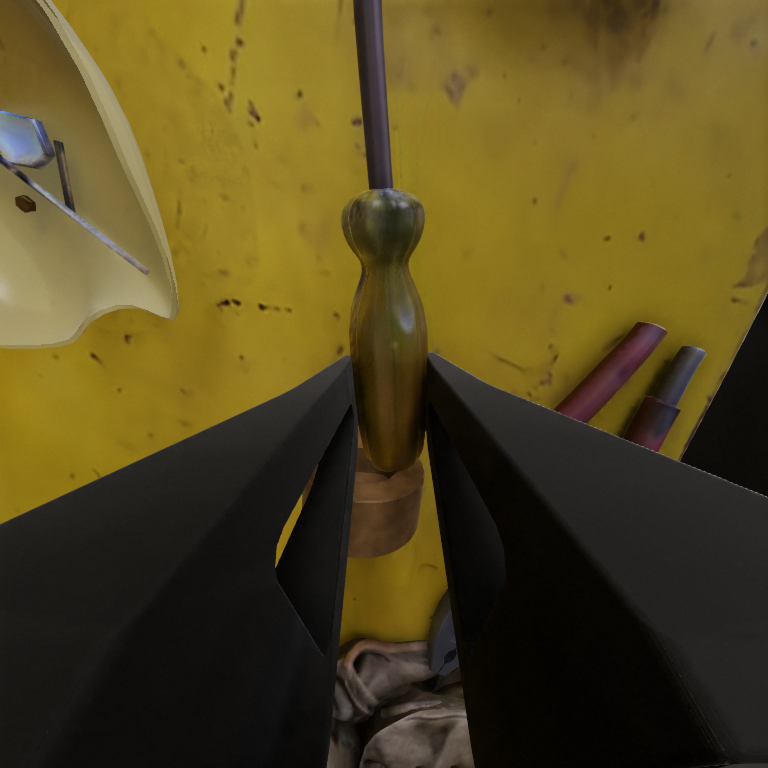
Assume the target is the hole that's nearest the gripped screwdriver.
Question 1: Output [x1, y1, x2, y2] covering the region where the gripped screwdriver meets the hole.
[180, 220, 580, 620]
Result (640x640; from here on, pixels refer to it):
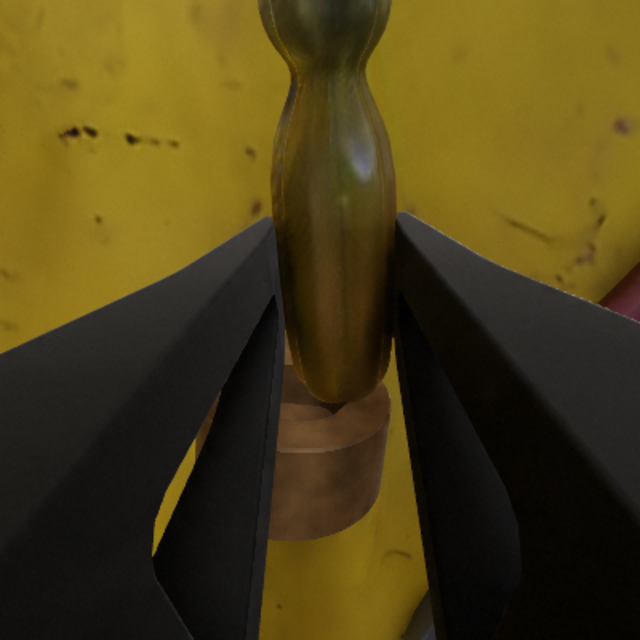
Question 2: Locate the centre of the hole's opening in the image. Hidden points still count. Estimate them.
[295, 388]
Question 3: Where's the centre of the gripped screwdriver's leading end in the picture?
[343, 385]
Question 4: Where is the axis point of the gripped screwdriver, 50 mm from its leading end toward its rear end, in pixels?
[325, 123]
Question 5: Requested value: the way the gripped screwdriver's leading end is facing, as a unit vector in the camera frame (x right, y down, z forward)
[0.07, 0.90, 0.44]
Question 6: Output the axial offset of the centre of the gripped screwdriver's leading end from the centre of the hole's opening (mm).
5.7 mm
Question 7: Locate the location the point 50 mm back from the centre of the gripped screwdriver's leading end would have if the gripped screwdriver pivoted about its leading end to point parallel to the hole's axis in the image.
[372, 119]
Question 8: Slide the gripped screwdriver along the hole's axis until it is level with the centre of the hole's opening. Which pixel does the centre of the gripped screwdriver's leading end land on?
[340, 410]
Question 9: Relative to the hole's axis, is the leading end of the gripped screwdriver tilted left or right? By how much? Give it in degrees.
right, 9°
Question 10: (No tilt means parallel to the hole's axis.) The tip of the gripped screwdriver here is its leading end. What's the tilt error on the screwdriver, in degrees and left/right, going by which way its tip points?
9° right
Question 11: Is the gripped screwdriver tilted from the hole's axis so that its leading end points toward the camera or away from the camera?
away
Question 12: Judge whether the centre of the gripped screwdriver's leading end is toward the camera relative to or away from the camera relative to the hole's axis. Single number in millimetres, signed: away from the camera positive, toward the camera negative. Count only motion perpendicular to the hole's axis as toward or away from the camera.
-6.7
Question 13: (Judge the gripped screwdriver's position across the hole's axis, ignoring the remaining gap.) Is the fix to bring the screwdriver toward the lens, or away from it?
Away from the lens, 6.7 mm.
